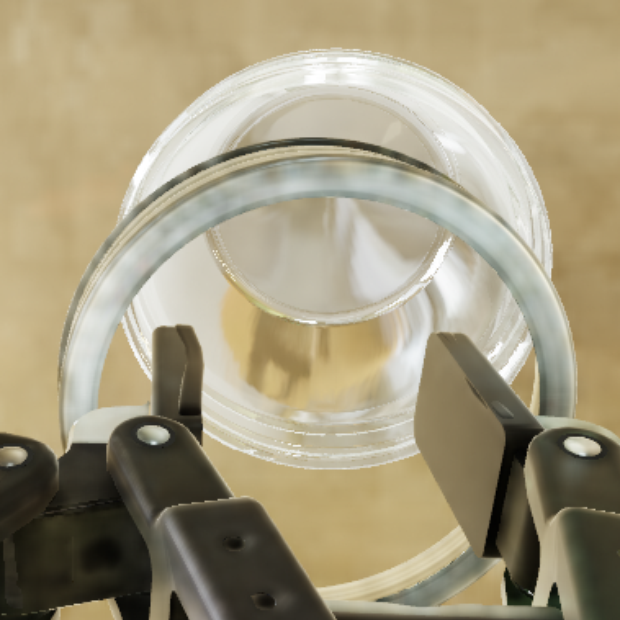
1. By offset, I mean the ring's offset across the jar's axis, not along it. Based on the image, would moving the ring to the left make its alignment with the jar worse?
Yes
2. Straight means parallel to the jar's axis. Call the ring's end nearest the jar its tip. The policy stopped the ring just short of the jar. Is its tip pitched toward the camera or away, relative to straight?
Its tip is pitched away from the camera.
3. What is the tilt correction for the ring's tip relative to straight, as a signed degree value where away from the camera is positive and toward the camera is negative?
-5.6°
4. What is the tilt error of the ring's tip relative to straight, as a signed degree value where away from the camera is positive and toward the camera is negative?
+5.6°
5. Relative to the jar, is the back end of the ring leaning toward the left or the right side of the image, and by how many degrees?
Toward the right side, 11.6 degrees
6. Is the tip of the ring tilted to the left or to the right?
The tip is tilted to the left.
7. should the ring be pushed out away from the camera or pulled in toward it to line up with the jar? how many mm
pulled in toward the camera, 12.6 mm
